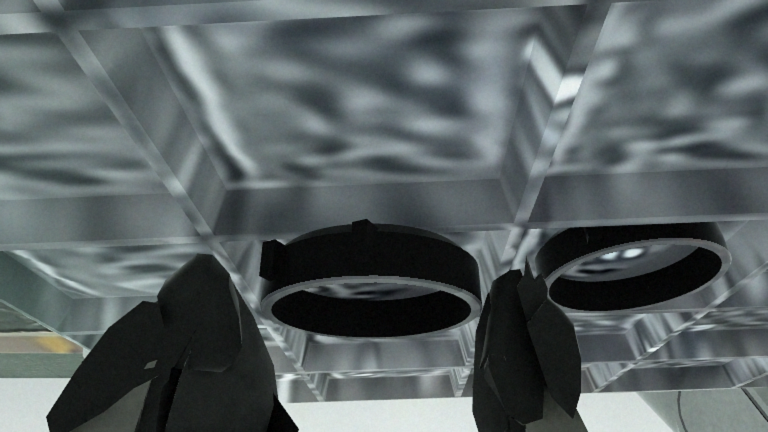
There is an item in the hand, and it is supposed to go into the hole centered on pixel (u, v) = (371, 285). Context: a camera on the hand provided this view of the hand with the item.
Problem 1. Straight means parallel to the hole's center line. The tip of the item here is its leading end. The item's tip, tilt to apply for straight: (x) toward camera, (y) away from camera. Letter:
y

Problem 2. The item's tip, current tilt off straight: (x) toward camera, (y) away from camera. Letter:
x

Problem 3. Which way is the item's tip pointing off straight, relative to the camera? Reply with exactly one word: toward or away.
toward

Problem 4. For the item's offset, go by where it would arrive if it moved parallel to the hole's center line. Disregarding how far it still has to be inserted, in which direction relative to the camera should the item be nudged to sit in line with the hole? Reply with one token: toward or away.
away

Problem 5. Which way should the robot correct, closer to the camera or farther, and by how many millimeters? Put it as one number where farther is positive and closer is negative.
+24.3 mm

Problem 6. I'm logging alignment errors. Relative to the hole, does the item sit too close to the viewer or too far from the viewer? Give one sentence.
It sits too close to the viewer.
